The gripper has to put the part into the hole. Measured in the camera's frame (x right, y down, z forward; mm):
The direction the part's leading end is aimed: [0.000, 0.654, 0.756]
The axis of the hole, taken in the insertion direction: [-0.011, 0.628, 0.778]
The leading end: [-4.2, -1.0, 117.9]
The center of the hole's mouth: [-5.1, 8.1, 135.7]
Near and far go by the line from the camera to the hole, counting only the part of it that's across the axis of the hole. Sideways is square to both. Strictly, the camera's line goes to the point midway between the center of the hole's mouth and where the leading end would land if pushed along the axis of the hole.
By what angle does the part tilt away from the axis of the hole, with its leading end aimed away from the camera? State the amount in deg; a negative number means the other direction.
-2.0
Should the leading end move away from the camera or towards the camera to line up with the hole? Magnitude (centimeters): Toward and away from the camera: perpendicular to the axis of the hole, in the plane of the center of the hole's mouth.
away, 0.41 cm
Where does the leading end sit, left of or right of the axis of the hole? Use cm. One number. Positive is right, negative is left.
0.05
